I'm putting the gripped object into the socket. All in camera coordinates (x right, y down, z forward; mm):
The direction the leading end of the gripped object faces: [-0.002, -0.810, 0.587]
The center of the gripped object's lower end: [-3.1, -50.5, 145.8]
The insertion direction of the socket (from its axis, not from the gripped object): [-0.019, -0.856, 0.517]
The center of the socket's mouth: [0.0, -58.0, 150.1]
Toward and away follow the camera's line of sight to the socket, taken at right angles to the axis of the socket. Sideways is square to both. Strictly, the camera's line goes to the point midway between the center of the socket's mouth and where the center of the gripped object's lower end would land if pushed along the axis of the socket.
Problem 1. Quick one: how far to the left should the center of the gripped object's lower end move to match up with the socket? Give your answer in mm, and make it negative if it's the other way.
-3.2
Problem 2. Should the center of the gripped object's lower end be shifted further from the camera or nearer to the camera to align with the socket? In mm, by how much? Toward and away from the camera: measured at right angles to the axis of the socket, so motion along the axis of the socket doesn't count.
nearer, 0.2 mm
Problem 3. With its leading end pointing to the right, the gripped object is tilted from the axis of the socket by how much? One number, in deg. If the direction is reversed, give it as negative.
1
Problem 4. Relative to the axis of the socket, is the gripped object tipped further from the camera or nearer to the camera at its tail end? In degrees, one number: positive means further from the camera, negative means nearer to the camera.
-5
